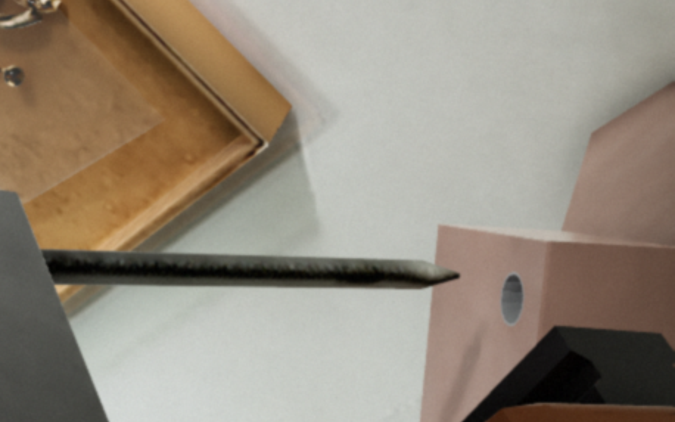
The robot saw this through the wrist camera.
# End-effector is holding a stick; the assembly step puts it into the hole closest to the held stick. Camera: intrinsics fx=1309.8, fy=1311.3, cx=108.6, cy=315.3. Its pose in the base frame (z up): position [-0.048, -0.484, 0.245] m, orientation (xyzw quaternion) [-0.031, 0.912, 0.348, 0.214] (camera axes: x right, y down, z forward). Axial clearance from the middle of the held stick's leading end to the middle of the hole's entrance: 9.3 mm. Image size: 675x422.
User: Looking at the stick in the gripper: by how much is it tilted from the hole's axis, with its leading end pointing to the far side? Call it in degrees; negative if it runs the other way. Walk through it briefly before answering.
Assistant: If it were straight, the stick would be seen about 68° from end-on
It's seen about 42° from end-on
Its rear end leans 68 - 42 = 26° to the near side, so its leading end points to the far side
Final answer: 26
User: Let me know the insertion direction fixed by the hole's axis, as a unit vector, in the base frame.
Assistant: [-0.86, 0.21, -0.46]
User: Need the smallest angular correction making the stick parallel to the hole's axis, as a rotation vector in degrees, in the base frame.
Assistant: [-3, 21, 15]
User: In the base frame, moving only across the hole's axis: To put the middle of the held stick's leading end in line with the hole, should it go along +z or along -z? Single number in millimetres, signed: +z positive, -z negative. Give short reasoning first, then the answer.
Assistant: Move toward the bottom of the picture ≈ 3.3 mm, along [-0.14, 0.77, 0.62]
Move to the far side ≈ 0.1 mm, along [0.48, 0.60, -0.64]
z: 3.3 × 0.62 + 0.1 × -0.64 = 2.0 mm
Final answer: 2.0
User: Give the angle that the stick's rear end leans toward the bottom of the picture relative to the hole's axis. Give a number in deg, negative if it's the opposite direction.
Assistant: 2
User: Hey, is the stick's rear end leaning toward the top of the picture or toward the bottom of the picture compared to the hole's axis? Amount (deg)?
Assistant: Down, 2°
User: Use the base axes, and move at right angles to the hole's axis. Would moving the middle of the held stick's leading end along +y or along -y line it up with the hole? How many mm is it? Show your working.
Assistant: Move toward the bottom of the picture ≈ 3.3 mm, along [-0.14, 0.77, 0.62]
Move to the far side ≈ 0.1 mm, along [0.48, 0.60, -0.64]
y: 3.3 × 0.77 + 0.1 × 0.6 = 2.6 mm
Final answer: +y, 2.6 mm
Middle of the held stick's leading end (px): (457, 275)
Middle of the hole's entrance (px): (511, 299)
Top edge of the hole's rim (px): (513, 273)
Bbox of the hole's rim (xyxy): [501, 274, 523, 323]
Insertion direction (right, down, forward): [0.99, 0.05, 0.12]
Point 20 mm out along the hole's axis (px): (392, 292)
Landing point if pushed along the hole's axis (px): (513, 278)
